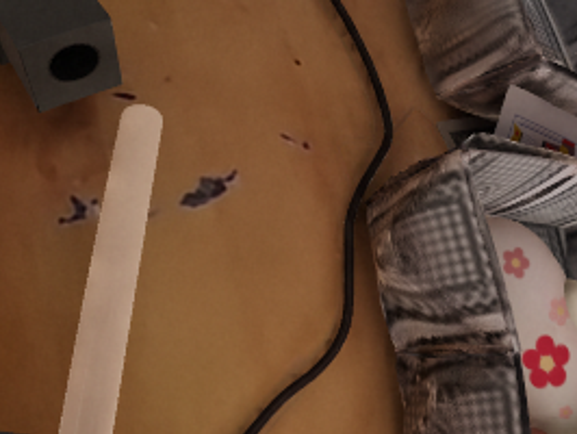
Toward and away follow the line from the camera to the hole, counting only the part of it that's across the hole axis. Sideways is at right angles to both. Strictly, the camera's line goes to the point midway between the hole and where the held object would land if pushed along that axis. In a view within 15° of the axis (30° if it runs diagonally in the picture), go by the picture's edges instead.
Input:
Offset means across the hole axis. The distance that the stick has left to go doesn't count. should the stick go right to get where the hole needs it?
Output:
no

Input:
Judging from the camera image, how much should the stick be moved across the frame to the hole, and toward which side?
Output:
7 mm toward the left

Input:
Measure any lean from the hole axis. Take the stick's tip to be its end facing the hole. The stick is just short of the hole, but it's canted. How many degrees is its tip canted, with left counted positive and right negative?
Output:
-25°

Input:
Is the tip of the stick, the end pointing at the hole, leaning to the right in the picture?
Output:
Yes

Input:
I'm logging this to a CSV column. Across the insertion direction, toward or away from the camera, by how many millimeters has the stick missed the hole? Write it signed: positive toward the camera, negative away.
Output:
-4
